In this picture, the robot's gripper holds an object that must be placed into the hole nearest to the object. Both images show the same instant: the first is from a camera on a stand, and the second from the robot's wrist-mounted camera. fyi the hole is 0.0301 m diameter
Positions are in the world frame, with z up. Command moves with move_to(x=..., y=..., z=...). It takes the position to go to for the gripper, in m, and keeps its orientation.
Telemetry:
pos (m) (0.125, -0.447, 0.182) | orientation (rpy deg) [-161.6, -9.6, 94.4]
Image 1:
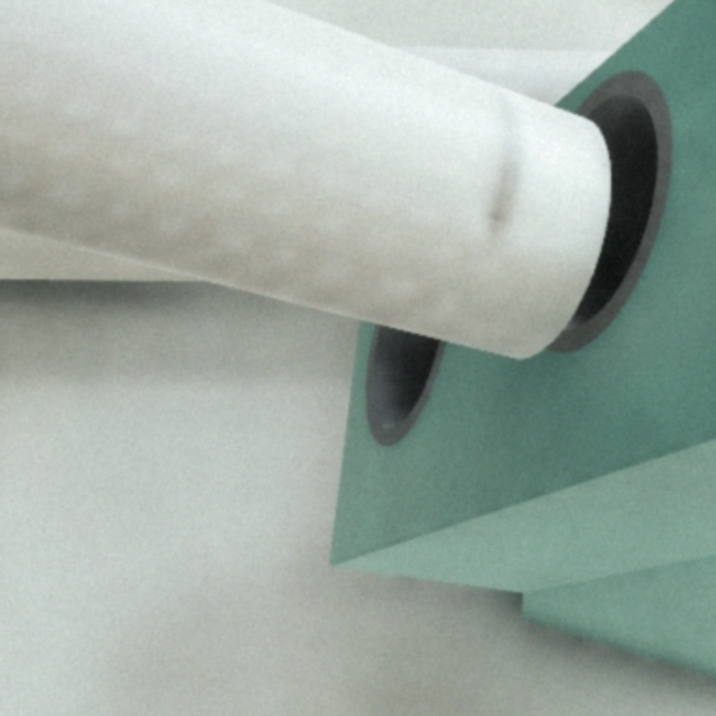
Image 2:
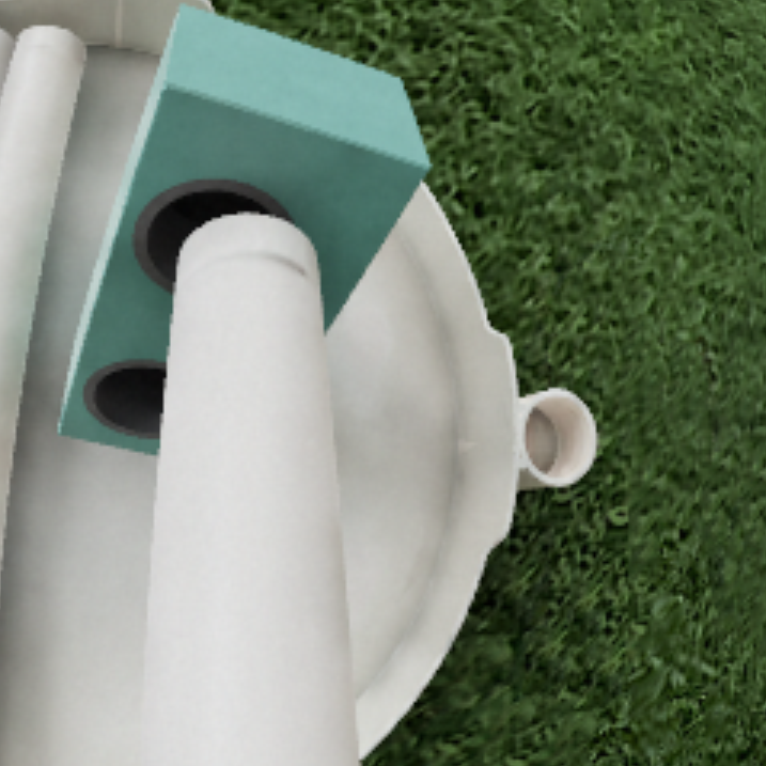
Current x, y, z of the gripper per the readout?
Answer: (0.125, -0.447, 0.182)
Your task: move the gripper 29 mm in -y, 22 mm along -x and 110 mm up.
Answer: move_to(x=0.103, y=-0.476, z=0.292)
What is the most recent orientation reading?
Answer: [-161.6, -9.6, 94.4]
